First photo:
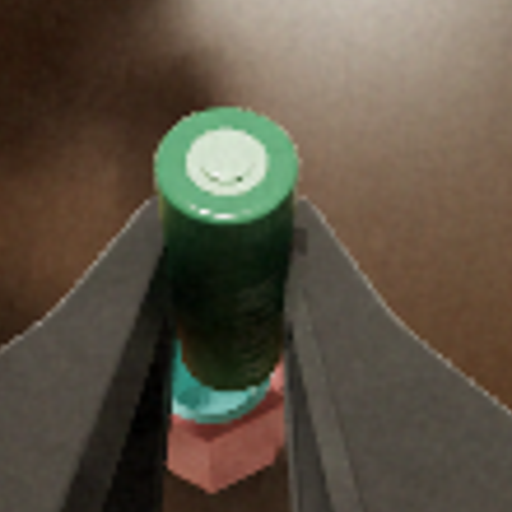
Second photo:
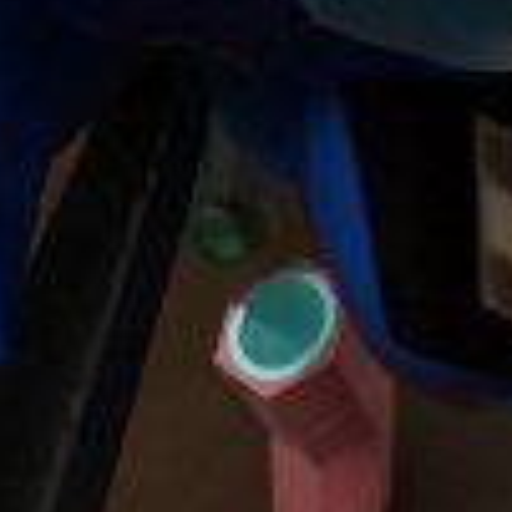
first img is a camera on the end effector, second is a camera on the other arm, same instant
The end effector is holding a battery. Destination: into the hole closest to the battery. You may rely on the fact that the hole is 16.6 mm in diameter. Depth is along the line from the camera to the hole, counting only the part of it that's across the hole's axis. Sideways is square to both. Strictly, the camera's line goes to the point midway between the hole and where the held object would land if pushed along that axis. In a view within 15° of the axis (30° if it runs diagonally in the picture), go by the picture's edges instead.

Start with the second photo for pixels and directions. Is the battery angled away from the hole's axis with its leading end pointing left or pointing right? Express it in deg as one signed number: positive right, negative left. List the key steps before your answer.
Leading end at (235, 232)
20 mm back along its center line: (200, 178)
If it were straight, that would be at (199, 178)
The difference has a component of 1.7 px right
At about 6.52 px/mm, that's 1.7 / 6.52 = 0.3 mm
Its rear end leans asin(0.3 / 20) = 1° that way, so its leading end points left
So: -1
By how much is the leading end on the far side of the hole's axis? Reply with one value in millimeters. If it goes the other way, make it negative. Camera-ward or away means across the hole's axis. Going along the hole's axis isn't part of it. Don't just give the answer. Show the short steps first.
The second photo: leading end at (235, 232), hole at (282, 323)
The first photo: leading end at (231, 348), hole at (210, 367)
Let g be the gap along the axis, d the offset away from the second photo's camera, and s the offset to the right in the second photo
s ≈ 1.8 mm
In the second photo it looks 17.8 mm out along the axis: 0.49 g + 0.87 d - 0.01 s = 17.8
In the first photo it looks 2.7 mm out along the axis: 0.35 g - 0.71 d - 0.61 s = 2.7
Solving: g = 24.5 mm, d = 6.7 mm
So: 6.7
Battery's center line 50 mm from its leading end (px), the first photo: (226, 157)
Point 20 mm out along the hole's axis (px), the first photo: (208, 321)
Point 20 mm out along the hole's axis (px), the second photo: (250, 276)
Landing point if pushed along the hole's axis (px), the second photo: (273, 290)
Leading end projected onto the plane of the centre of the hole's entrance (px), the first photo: (230, 401)
